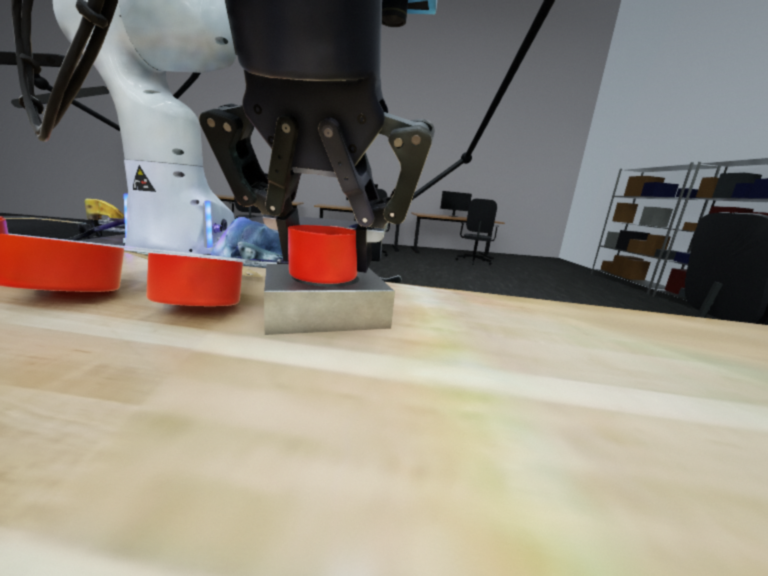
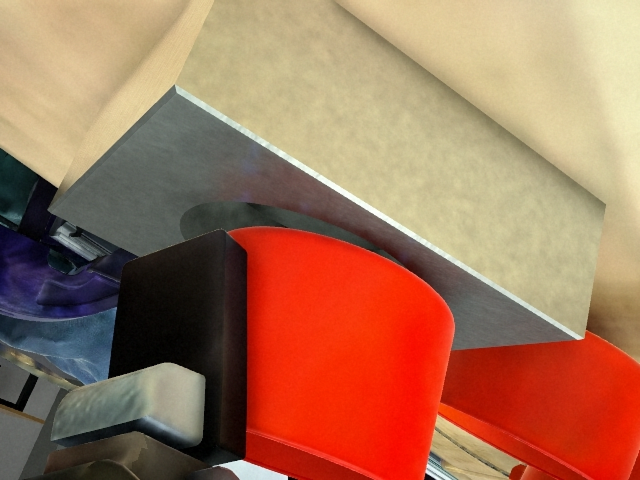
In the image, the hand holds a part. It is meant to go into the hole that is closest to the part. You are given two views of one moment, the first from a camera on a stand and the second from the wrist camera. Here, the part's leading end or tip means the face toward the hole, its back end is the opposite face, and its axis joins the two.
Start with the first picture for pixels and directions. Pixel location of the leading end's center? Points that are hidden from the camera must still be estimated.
(323, 275)
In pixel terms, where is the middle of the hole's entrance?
(326, 277)
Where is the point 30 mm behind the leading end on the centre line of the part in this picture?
(325, 236)
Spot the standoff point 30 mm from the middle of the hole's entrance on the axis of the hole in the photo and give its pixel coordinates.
(327, 239)
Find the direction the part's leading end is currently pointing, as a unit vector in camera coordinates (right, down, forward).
[-0.10, 0.96, 0.27]
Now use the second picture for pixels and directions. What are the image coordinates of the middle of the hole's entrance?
(299, 268)
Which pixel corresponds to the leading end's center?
(331, 284)
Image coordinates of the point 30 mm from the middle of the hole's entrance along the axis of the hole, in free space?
(252, 405)
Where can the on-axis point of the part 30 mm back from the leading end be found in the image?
(283, 431)
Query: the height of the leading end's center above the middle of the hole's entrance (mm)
3.5 mm
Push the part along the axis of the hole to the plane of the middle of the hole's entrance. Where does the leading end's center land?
(336, 268)
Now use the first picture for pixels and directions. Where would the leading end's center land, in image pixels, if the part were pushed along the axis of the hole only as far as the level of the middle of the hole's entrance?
(323, 280)
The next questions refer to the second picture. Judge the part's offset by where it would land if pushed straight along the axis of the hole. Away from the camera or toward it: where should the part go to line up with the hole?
Away from it
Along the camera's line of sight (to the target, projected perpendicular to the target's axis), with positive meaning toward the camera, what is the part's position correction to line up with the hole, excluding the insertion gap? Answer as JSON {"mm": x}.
{"mm": -6.5}
